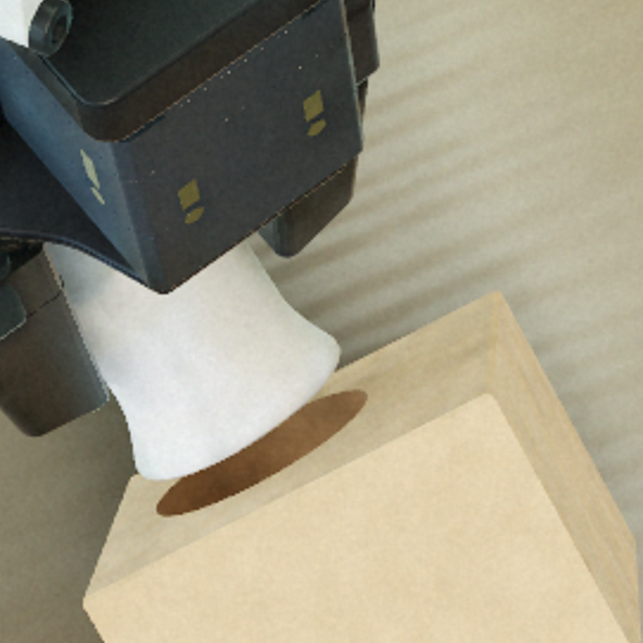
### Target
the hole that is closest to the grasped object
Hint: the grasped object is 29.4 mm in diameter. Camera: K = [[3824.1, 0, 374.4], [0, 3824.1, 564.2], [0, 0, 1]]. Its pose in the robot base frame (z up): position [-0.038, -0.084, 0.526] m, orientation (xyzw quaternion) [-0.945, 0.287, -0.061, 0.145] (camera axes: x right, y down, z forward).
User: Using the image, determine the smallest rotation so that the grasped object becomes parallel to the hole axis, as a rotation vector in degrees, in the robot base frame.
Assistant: [-4, 2, -4]

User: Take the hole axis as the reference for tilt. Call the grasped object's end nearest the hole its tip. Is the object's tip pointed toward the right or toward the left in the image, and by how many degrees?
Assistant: Toward the right, 3°

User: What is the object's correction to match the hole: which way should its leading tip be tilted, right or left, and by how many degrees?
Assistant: Left, 3 degrees

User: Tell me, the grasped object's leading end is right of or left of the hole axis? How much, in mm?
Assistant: 0.3 mm right

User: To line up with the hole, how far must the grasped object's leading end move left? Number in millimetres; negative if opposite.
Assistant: +0.3

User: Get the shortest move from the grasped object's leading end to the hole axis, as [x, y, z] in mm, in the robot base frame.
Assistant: [-0.7, -0.9, 1.7]

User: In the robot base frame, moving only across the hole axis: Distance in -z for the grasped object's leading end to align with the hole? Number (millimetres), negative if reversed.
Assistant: -1.7

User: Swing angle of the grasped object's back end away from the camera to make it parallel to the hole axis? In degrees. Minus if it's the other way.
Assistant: +5

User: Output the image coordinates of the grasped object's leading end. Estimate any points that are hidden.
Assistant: (241, 411)

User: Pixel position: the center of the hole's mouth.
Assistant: (261, 452)

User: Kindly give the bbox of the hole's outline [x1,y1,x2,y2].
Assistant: [156, 389, 367, 516]

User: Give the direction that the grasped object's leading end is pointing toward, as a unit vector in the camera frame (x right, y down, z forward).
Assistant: [0.51, 0.79, 0.33]

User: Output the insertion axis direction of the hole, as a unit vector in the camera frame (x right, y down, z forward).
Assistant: [0.48, 0.85, 0.24]

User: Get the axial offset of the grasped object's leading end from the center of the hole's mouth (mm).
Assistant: 5.4

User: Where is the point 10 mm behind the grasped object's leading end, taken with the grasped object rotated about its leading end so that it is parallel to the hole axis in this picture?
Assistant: (202, 342)

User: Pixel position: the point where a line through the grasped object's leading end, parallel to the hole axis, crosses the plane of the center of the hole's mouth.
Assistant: (261, 448)
